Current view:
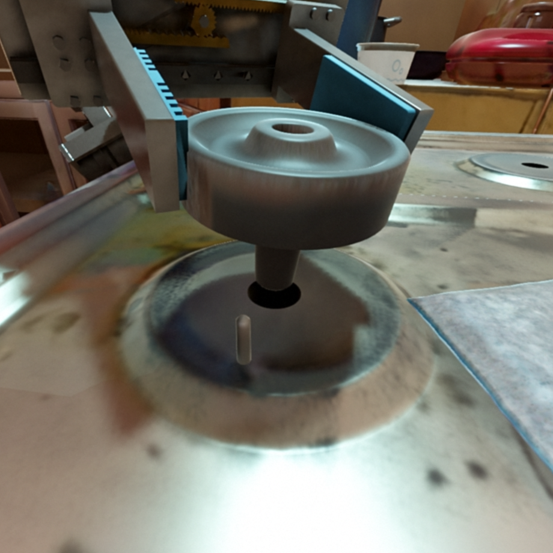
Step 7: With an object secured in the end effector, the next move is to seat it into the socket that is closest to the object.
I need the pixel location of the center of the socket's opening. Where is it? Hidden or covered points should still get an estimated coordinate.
(274, 292)

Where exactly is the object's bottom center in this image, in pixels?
(273, 279)

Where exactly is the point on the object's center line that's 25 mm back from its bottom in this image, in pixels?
(281, 220)

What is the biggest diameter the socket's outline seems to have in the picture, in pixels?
54

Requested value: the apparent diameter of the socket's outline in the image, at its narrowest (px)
31

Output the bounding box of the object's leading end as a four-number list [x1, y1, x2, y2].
[254, 267, 293, 292]

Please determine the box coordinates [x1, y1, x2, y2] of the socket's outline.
[247, 277, 301, 309]

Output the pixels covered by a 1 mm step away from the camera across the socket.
1.5

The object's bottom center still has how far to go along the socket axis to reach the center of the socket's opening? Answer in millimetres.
6 mm

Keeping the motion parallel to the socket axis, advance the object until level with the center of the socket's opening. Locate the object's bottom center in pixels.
(273, 292)

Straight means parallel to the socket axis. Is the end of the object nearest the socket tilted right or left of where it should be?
left

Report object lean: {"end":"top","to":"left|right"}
{"end":"top","to":"right"}

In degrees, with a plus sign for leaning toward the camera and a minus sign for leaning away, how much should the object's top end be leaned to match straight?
-5.5°

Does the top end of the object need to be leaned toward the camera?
No

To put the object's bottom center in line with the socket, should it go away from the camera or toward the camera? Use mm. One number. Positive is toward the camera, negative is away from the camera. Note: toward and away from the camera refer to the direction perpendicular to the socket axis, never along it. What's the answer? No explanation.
0
